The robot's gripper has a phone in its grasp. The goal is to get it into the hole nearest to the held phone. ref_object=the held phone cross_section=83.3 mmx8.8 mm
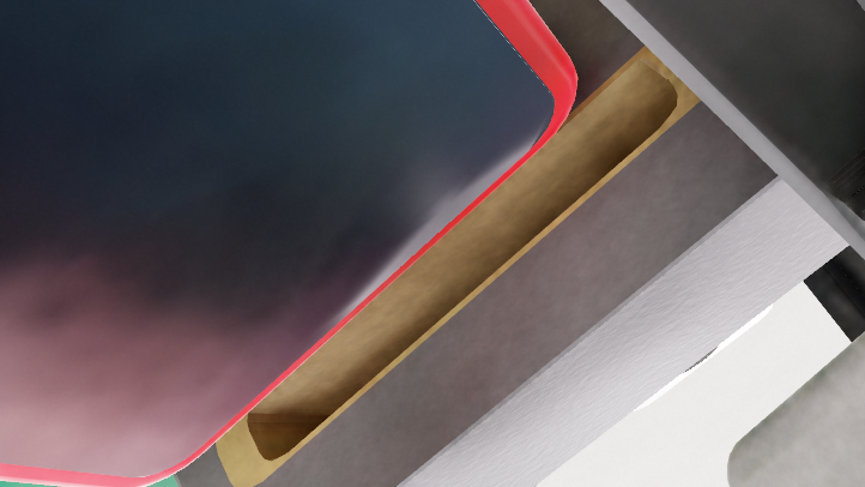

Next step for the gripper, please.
Swing the phone's back end 8° toward the bottom of the picture and 7° to the far side, pivoting on its leading end. Turn it 6° clockwise, as seen from its back end. Move the phone 4 mm toward the top of the picture and 6 mm to the near side. Then guide it straight in.
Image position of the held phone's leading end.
(357, 285)
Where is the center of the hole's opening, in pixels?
(442, 276)
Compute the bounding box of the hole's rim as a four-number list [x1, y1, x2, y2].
[249, 61, 674, 459]
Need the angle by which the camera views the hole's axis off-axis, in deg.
34
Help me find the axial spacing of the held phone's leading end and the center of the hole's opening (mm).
12
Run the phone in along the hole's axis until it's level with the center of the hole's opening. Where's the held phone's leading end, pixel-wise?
(405, 294)
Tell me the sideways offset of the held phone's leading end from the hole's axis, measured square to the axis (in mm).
7
